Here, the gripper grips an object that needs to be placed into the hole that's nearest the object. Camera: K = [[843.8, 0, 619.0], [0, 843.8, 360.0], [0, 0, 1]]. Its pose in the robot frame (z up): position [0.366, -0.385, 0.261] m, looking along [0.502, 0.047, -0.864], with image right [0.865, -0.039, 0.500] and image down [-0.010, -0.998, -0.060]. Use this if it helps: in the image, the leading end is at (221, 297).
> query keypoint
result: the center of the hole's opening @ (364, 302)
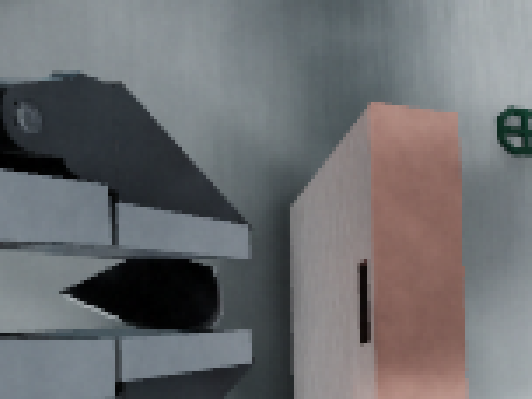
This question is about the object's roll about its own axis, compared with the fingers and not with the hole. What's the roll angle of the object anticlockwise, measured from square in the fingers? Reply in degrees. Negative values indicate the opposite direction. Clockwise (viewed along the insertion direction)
15
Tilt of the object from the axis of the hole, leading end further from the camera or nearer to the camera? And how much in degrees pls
nearer, 14°
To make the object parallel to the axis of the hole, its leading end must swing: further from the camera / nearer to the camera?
further
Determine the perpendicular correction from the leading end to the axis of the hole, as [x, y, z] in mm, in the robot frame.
[0.0, 0.1, -2.9]
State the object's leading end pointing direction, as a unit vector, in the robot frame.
[0.97, -0.04, 0.24]
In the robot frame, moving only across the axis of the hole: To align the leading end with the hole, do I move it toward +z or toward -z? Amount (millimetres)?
Hard to tell from this view: probably between 6.0 mm -z and 6.0 mm +z. I'd look again from closer, or from another side.
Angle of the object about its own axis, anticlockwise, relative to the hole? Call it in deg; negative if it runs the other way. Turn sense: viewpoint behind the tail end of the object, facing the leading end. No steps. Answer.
8
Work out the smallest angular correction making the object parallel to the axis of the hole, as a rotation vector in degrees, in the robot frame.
[0, 14, 2]
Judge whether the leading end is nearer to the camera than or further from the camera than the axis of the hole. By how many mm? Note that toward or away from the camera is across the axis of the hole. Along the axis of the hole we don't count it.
Can't tell exactly from this view: probably between 10.0 mm nearer and 3.0 mm further. I'd look again from closer, or from another side.
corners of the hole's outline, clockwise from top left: (358, 264), (368, 257), (370, 342), (360, 345)
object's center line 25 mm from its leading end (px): (66, 292)
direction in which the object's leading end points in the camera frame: [0.96, 0.01, 0.27]
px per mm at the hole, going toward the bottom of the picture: 4.9
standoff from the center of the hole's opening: 26.5 mm
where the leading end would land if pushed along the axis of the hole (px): (367, 300)
